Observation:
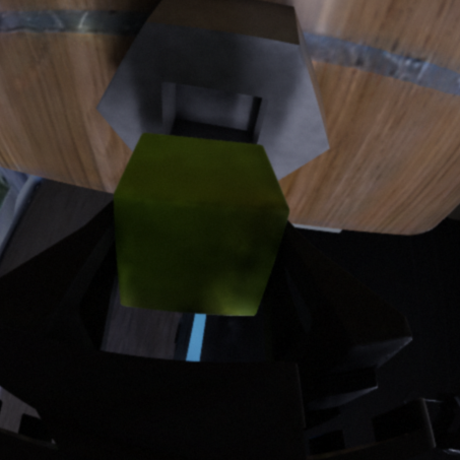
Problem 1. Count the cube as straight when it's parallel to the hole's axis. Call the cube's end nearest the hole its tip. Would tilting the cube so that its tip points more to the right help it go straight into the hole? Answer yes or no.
yes
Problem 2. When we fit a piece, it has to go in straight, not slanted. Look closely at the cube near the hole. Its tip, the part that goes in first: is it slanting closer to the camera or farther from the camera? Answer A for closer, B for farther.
B
